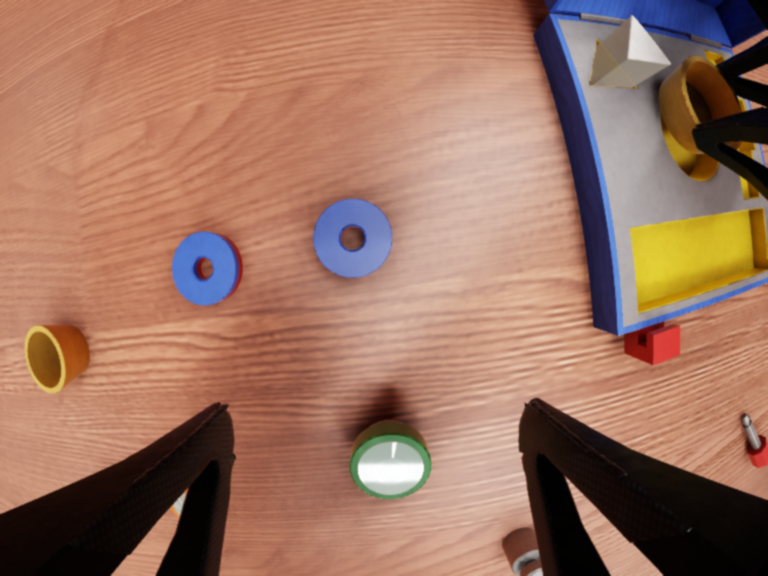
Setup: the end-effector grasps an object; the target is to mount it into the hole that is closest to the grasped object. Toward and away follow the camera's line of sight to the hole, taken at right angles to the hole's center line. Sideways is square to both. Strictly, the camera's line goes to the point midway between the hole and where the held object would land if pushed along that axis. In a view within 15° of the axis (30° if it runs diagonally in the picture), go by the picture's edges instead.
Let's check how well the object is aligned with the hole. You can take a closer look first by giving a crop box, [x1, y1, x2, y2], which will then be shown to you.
[548, 10, 768, 230]
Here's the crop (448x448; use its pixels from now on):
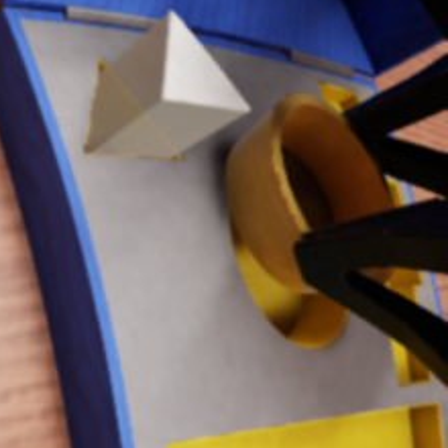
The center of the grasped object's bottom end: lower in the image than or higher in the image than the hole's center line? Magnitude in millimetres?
Higher, 12.5 mm
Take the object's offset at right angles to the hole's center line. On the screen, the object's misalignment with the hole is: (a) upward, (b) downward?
(a) upward
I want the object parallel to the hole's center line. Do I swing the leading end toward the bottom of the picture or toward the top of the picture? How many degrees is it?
Up, 1°
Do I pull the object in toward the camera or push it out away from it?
Push it out away from the camera, 1.9 mm.
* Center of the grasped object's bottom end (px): (283, 213)
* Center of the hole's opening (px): (295, 253)
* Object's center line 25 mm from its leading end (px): (338, 189)
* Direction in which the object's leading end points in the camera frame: [0.00, -0.08, 1.00]
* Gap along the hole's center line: 3.1 mm
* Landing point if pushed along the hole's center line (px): (276, 216)
